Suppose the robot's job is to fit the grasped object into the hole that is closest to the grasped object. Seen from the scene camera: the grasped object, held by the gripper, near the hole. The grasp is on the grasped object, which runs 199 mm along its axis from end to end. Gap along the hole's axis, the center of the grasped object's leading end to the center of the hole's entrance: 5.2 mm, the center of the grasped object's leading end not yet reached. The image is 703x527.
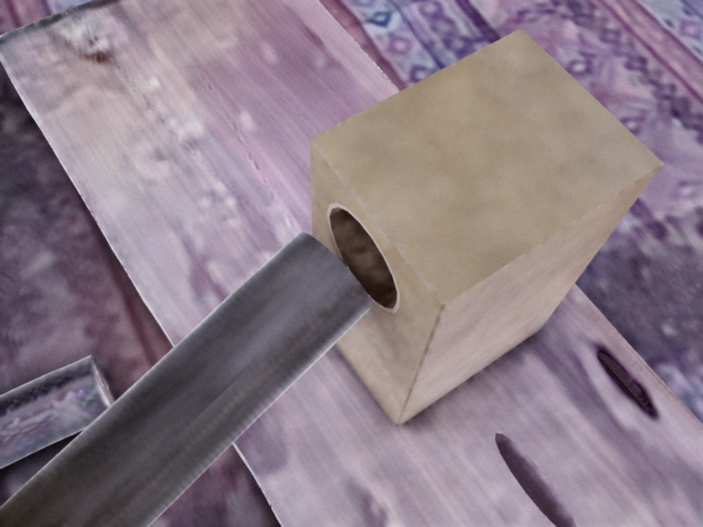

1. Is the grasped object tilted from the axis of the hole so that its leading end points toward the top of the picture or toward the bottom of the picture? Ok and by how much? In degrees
13° up
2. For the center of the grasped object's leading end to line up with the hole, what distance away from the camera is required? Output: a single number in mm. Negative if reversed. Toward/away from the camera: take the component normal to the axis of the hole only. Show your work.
Leading end at x=334, y=270, hole at x=362, y=258
Gap along the axis ≈ 5.2 mm
Pushed straight in, it lands at x=353, y=259
Its miss has a component of 7.9 px further from the camera
Scale that way ≈ 1.37 px/mm
Offset = 7.9 / 1.37 = 5.8 mm
Answer: -5.8
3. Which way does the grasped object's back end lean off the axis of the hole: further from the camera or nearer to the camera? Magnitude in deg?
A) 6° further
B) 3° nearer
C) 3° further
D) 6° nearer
C
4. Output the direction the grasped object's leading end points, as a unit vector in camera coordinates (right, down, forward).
[0.70, -0.67, 0.23]
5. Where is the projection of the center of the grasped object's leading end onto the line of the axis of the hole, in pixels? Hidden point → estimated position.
x=342, y=270
